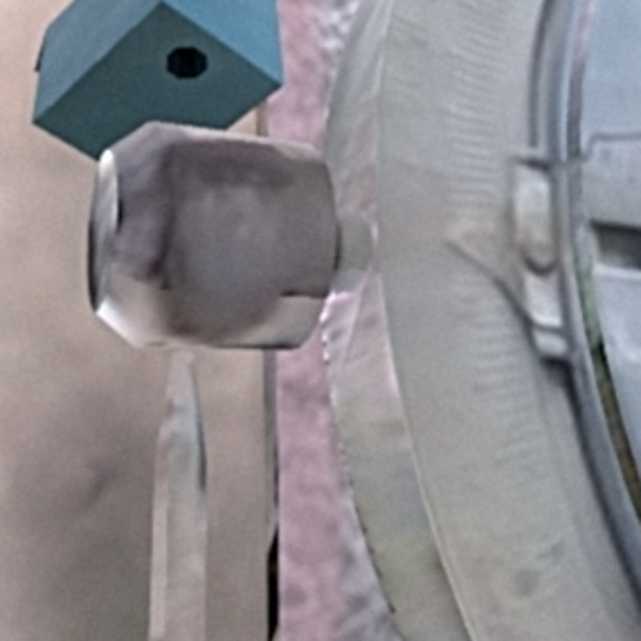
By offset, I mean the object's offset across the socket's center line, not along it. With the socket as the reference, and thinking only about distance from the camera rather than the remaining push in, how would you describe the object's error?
Further from the camera than the target
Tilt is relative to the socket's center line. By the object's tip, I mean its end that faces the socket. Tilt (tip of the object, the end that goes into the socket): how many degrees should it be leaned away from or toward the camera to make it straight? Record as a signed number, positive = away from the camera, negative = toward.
3°
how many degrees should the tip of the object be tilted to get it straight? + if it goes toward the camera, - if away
-3°
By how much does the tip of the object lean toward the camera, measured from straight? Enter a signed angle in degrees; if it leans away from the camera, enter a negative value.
3°
